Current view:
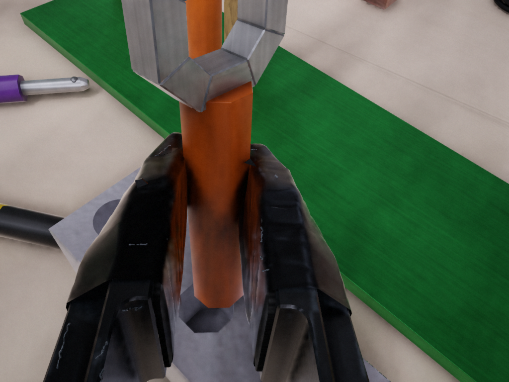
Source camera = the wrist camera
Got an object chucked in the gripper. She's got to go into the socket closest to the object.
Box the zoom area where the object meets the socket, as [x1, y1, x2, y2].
[90, 110, 340, 360]
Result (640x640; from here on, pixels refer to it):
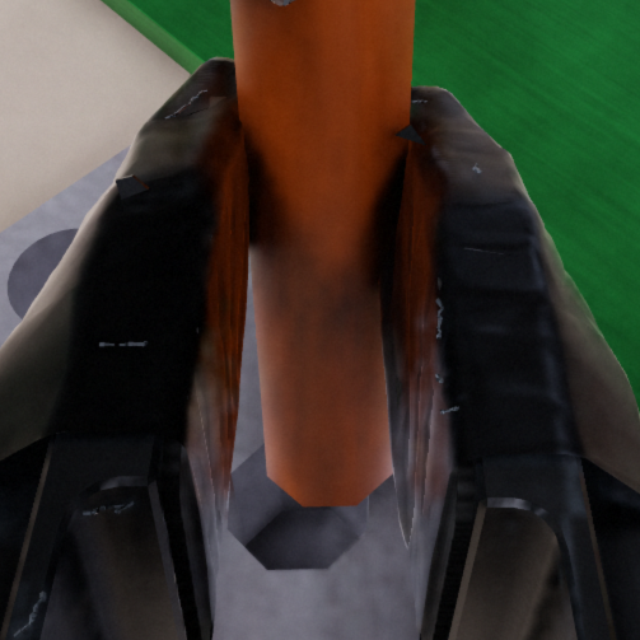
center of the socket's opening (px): [299, 499]
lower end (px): [330, 454]
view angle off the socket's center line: 22 deg
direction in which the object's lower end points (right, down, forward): [-0.05, 0.76, 0.65]
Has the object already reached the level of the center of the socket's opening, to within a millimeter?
no
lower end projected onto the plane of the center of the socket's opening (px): [331, 485]
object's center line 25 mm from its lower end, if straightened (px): [328, 355]
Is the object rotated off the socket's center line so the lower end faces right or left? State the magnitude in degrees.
1 deg left
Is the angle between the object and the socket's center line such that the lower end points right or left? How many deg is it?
1 deg left
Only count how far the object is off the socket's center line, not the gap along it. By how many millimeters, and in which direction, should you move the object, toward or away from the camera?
1.6 mm toward the camera
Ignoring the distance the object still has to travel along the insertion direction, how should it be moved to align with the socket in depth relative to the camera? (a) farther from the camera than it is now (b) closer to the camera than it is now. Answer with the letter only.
b
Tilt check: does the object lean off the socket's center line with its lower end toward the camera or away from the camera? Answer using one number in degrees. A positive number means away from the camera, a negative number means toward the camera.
-13
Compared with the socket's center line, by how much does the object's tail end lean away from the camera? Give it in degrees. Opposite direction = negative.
13
